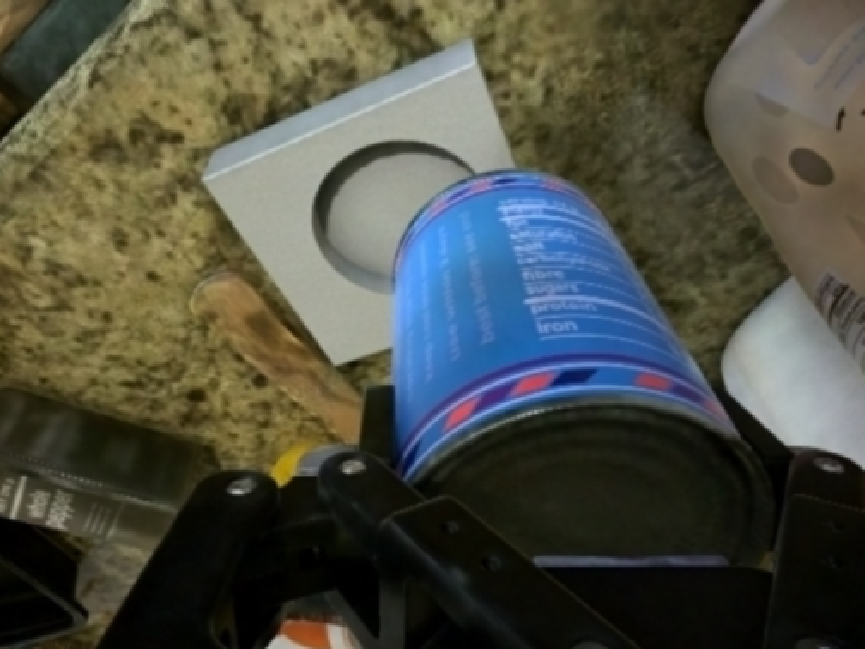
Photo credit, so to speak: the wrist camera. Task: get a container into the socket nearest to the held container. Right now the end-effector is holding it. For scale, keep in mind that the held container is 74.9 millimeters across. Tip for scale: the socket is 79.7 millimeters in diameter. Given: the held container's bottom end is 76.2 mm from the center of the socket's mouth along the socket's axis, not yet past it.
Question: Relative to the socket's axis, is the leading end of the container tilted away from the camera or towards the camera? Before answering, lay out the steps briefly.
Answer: If it were straight, the container would be seen about 37° from end-on
It's seen about 30° from end-on
Its rear end leans 37 - 30 = 7° towards the camera, so its leading end points away from the camera
Answer: away
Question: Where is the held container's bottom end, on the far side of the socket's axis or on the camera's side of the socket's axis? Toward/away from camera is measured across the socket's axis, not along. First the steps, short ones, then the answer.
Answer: Leading end at (505, 277), socket at (402, 224)
Gap along the axis ≈ 76.2 mm
Pushed straight in, it lands at (484, 168)
Its miss has a component of 47.9 px towards the camera
Scale that way ≈ 2.05 px/mm
Offset = 47.9 / 2.05 = 23.4 mm
Answer: camera's side
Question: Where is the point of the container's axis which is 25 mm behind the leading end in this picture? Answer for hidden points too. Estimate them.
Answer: (515, 317)
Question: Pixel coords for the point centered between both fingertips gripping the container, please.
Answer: (535, 406)
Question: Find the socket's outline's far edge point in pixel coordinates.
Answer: (412, 295)
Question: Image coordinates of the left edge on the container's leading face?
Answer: (393, 288)
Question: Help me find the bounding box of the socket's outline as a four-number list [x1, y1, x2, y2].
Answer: [311, 140, 492, 295]
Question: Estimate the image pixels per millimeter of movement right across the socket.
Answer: 2.3
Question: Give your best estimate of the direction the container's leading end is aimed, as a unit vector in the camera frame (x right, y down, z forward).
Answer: [-0.03, -0.54, 0.84]
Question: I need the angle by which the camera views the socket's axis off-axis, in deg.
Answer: 32
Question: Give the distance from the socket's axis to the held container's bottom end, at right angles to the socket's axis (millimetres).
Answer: 43.8
